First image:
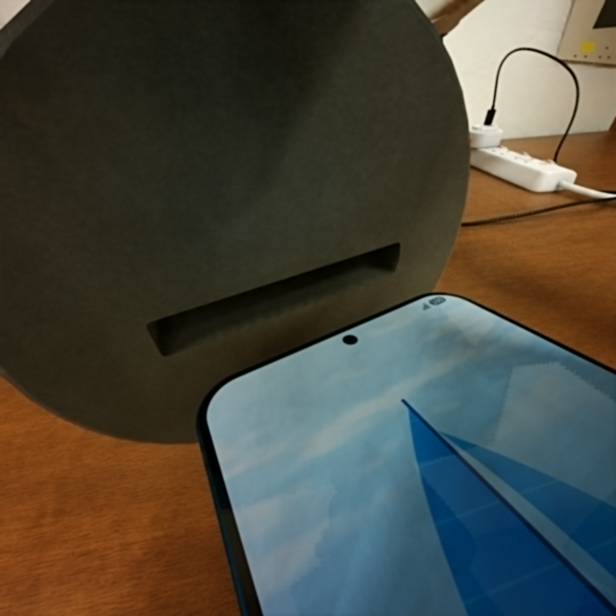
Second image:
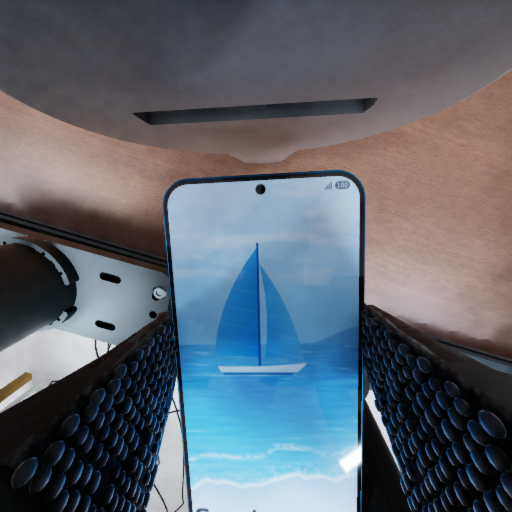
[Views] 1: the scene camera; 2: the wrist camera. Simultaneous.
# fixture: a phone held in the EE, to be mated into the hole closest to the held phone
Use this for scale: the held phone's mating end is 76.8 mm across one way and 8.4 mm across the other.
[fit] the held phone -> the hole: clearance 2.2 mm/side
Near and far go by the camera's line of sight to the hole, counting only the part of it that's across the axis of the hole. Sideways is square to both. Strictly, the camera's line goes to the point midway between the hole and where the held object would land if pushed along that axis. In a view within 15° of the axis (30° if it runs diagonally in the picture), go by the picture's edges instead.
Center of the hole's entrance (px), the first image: (295, 293)
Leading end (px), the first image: (340, 337)
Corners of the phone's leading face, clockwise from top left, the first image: (217, 375), (430, 288), (426, 311), (226, 399)
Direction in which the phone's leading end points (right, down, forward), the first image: [-0.46, -0.46, 0.76]
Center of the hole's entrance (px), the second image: (252, 112)
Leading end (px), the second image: (263, 174)
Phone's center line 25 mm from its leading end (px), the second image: (264, 240)
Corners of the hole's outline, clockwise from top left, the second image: (130, 112), (381, 97), (365, 112), (150, 125)
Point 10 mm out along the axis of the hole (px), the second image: (253, 143)
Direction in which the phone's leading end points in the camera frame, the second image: [-0.03, -0.99, -0.11]
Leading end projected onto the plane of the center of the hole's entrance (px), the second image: (261, 115)
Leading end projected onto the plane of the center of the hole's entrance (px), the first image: (304, 297)

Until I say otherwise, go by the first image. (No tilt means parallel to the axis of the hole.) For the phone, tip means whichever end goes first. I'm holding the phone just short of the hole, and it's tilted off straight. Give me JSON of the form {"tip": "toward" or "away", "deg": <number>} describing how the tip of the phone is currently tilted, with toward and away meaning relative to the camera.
{"tip": "away", "deg": 6}

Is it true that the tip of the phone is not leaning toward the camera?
Yes

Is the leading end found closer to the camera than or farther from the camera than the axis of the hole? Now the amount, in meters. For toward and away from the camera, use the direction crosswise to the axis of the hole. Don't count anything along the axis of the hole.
0.004 m farther

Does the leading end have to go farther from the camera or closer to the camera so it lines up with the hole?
Closer

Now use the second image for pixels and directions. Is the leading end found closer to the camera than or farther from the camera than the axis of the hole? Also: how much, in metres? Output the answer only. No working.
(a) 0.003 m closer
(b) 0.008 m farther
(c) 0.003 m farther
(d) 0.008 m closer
c
